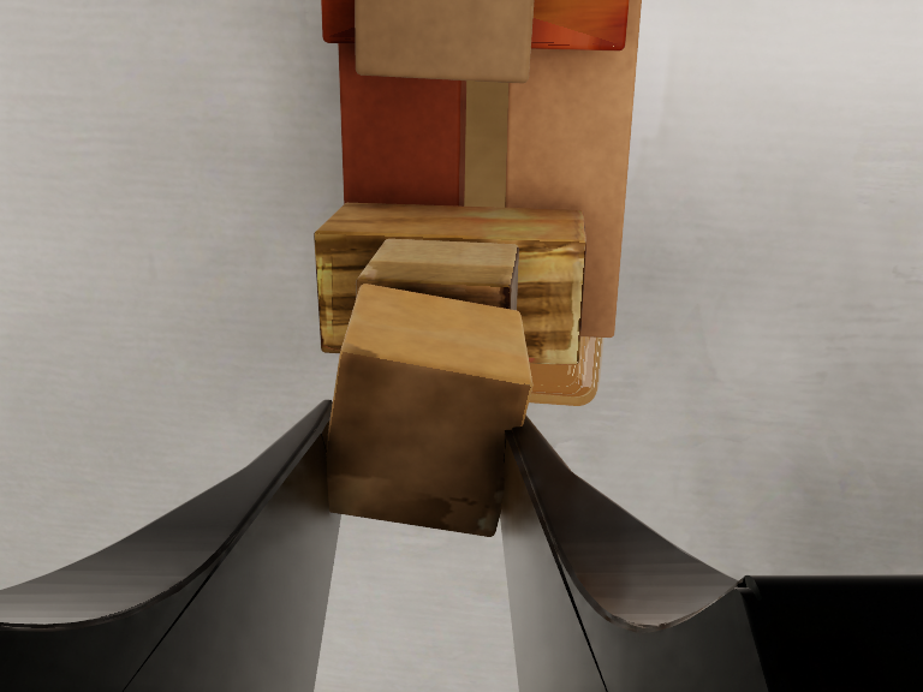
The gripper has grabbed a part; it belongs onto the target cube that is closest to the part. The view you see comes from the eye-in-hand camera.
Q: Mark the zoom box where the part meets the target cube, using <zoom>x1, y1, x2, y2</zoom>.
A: <zoom>250, 210, 530, 490</zoom>
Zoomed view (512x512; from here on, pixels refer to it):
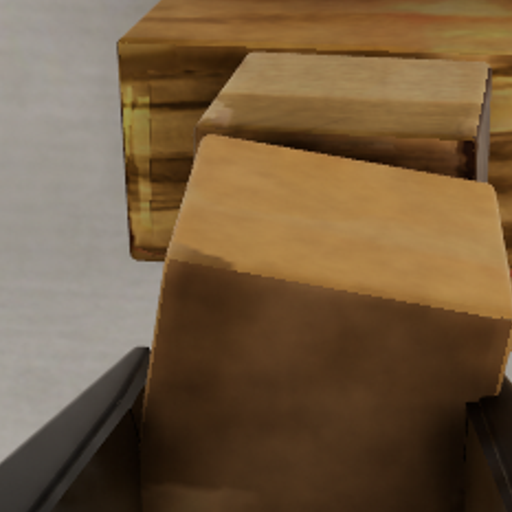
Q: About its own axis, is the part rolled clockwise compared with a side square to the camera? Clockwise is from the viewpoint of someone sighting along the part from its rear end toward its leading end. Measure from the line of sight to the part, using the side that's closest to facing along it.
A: yes
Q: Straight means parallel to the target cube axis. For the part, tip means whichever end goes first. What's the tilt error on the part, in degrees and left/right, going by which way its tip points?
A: 7° left
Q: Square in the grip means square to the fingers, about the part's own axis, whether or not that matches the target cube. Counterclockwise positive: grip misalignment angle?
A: -11°
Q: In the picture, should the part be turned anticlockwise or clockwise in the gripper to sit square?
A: anticlockwise
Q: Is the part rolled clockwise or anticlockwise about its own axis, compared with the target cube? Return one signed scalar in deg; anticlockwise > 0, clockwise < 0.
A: -10
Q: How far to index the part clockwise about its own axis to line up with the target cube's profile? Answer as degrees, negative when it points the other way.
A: -10
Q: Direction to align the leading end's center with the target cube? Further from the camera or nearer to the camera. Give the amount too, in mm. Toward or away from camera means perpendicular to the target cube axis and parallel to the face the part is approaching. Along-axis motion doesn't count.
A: 0.4 mm nearer
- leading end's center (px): [325, 287]
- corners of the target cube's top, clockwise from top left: [188, 124], [479, 137], [469, 400], [198, 383]
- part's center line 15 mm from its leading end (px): [319, 359]
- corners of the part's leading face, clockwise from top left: [202, 129], [497, 181], [437, 432], [163, 387]
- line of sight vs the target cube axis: 24 degrees
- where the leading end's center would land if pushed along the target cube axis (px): [331, 269]
